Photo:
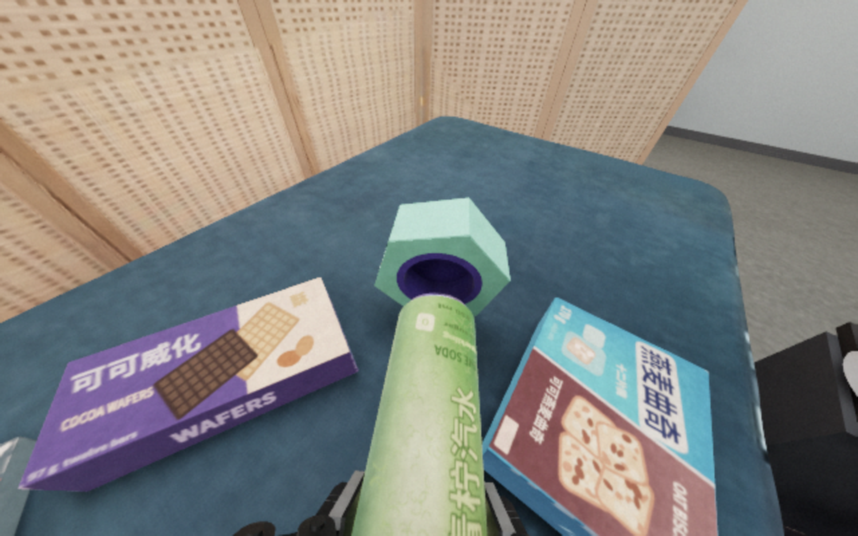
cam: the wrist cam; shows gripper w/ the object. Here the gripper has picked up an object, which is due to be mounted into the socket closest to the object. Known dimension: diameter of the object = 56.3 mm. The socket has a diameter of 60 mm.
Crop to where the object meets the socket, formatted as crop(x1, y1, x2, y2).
crop(120, 66, 590, 536)
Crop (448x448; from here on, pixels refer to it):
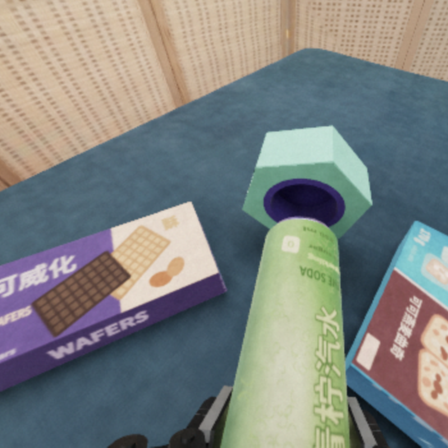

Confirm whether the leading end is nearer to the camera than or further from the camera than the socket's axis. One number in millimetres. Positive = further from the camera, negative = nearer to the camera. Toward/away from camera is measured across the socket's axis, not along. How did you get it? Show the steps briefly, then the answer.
Leading end at [301, 237], socket at [303, 207]
Gap along the axis ≈ 31.7 mm
Pushed straight in, it lands at [304, 206]
Its miss has a component of 1.0 px nearer to the camera
Scale that way ≈ 0.71 px/mm
Offset = 1.0 / 0.71 = 1.4 mm
Answer: -1.4

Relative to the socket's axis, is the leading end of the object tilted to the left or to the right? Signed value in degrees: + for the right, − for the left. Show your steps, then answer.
Leading end at [301, 237]
50 mm back along its center line: [297, 297]
If it were straight, that would be at [295, 301]
The difference has a component of 1.0 px to the right
At about 1.52 px/mm, that's 1.0 / 1.52 = 0.7 mm
Its back end leans asin(0.7 / 50) = 1° that way, so its leading end points to the left
Answer: -1

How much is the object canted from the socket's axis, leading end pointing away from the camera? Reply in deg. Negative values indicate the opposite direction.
6

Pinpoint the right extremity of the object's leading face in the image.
[333, 240]

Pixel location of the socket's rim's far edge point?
[301, 227]

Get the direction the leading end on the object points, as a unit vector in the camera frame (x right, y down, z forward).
[0.08, -0.65, 0.75]
